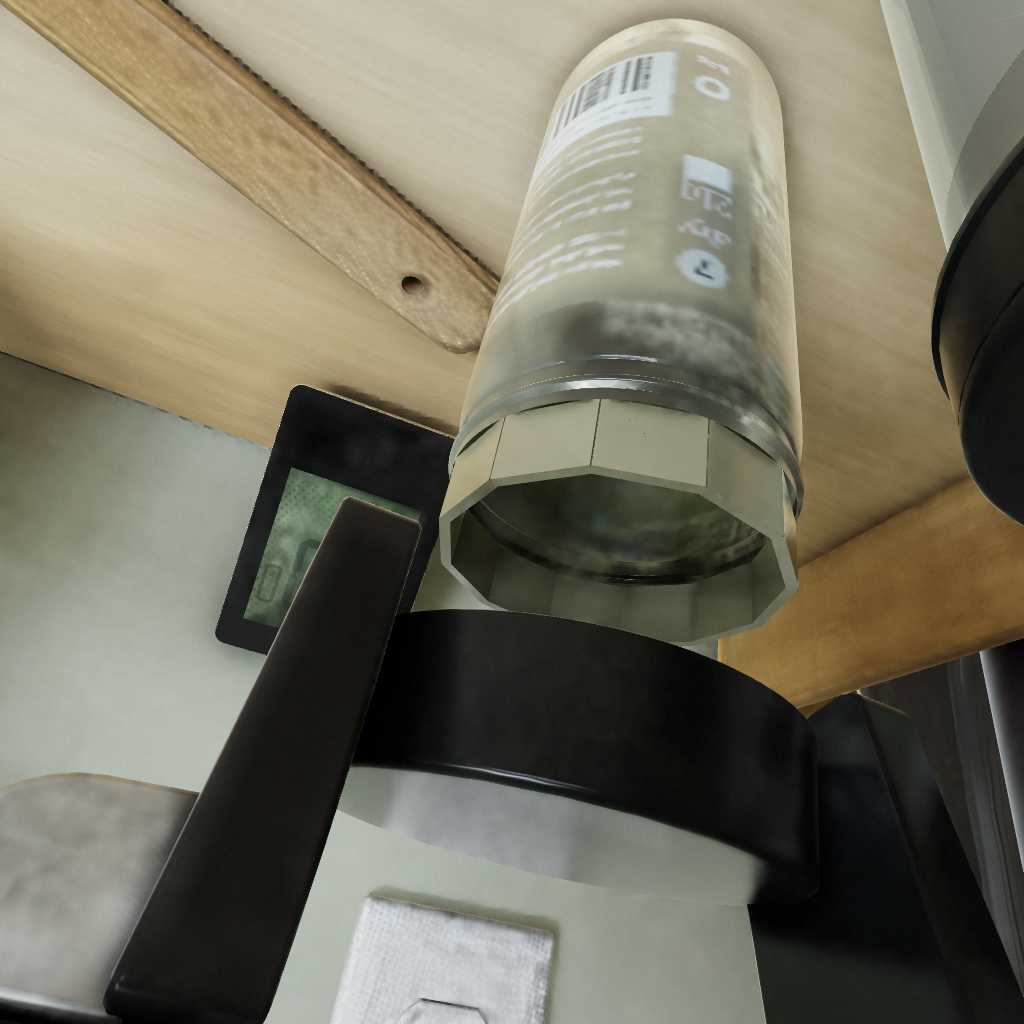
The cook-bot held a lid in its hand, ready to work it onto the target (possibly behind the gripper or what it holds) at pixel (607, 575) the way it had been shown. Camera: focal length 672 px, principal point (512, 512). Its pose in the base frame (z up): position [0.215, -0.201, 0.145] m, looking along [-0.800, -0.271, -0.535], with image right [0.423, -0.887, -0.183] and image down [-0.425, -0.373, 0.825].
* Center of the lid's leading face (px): (562, 716)
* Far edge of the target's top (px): (596, 643)
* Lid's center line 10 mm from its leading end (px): (546, 812)
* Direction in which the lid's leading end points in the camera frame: [0.21, -0.81, 0.55]
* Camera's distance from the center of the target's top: 8.7 cm
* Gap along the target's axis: 19 mm
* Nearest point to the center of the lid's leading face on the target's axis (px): (589, 726)
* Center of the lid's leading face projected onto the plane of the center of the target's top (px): (584, 564)
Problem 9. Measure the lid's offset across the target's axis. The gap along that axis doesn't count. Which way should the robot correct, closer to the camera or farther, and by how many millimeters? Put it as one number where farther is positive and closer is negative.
+2 mm
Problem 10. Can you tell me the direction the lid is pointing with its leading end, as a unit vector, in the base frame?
[-0.01, -0.03, -1.00]
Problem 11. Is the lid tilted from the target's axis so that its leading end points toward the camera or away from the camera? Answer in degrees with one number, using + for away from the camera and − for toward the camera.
1
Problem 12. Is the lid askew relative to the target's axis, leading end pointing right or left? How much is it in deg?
Right, 1°
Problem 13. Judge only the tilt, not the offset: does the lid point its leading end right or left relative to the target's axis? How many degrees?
Right, 1°
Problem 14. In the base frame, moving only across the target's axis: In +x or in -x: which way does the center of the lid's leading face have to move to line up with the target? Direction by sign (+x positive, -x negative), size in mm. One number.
0
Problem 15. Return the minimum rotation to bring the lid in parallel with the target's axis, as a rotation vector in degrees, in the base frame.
[2, 0, 0]
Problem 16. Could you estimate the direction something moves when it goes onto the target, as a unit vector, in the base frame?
[0.00, 0.00, -1.00]
